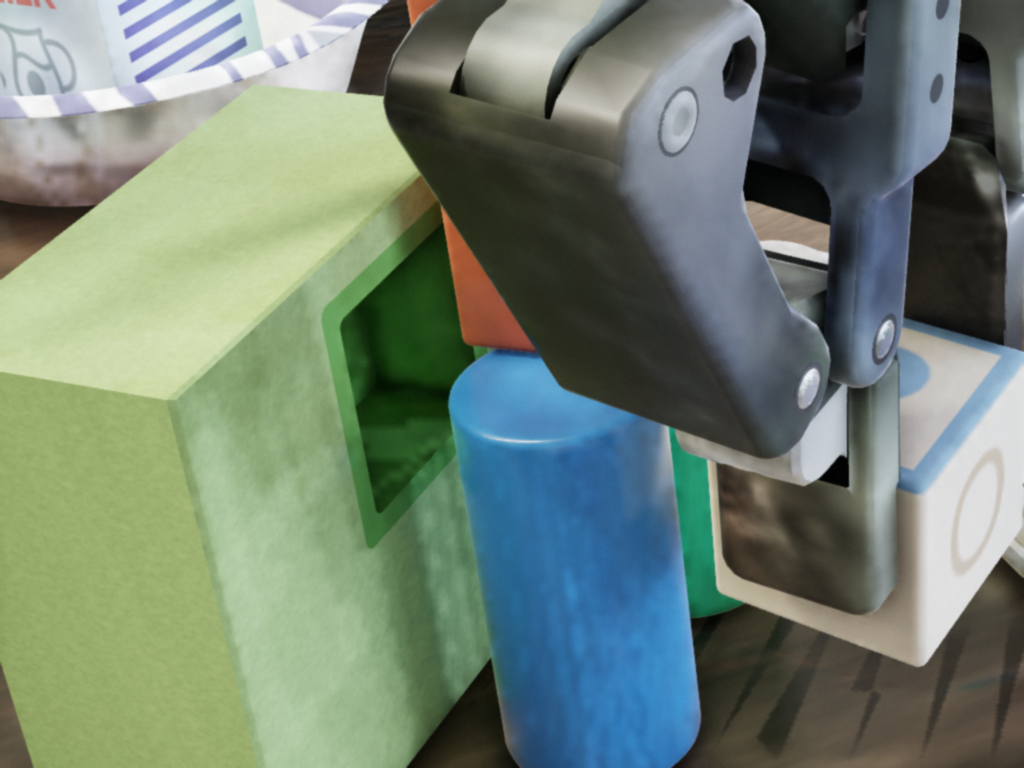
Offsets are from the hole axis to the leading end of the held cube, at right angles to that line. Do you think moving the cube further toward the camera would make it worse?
No

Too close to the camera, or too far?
Too far.

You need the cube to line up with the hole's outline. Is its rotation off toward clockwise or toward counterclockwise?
It's off toward counterclockwise.

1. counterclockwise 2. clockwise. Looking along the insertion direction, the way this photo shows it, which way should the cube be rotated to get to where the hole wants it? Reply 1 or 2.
2

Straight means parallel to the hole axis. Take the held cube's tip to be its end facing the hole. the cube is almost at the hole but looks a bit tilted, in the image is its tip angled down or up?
its tip is angled up.

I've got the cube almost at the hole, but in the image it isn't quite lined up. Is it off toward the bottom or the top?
bottom

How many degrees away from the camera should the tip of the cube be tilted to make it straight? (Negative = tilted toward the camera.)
-3°

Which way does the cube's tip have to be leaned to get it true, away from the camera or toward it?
Toward

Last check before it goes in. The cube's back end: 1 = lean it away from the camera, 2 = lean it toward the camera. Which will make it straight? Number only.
1
